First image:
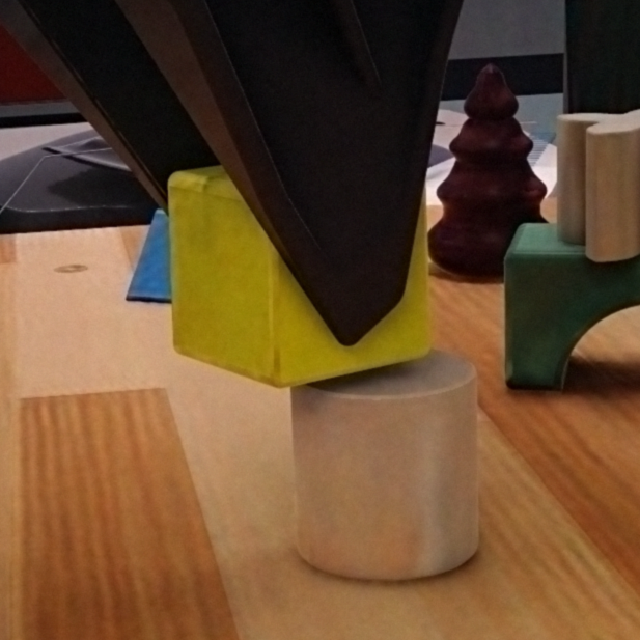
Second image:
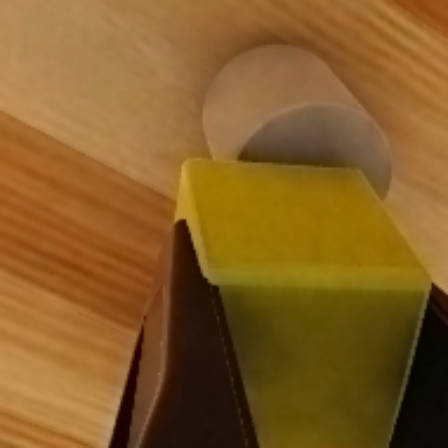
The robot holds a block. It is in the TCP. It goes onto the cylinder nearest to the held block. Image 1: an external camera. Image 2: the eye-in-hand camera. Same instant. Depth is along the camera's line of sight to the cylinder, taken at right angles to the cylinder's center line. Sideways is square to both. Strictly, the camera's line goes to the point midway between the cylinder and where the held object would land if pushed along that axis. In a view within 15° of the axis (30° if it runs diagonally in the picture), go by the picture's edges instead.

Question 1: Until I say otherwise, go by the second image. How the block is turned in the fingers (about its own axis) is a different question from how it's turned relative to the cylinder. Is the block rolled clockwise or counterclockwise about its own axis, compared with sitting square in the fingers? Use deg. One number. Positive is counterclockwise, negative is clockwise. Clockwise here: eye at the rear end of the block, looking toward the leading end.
5
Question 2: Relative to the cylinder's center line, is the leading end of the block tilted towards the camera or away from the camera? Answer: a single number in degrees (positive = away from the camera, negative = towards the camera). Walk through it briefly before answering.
If it were straight, the block would be seen about 36° from end-on
It's seen about 35° from end-on
Its rear end leans 36 - 35 = 1° towards the camera, so its leading end points away from the camera
=> 1
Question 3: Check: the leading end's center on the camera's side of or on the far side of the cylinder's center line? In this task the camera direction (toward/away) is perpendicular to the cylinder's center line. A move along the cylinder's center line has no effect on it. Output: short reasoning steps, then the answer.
The second image: leading end at [259, 241], cylinder at [312, 182]
The first image: leading end at [300, 356], cylinder at [382, 368]
Let g be the gap along the axis, d the offset away from the second image's camera, and s the offset to the right in the second image
s ≈ -12.0 mm
In the second image it looks 3.9 mm out along the axis: 0.56 g + 0.83 d + 0.07 s = 3.9
In the first image it looks 2.2 mm out along the axis: 0.96 g - 0.26 d - 0.1 s = 2.2
Solving: g = 2.2 mm, d = 4.2 mm
=> Far side
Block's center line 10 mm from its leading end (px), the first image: [298, 293]
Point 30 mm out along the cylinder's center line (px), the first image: [378, 177]
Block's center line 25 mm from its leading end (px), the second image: [296, 351]
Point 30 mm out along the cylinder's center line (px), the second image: [379, 303]
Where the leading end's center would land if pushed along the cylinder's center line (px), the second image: [256, 233]
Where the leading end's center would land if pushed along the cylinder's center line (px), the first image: [301, 369]
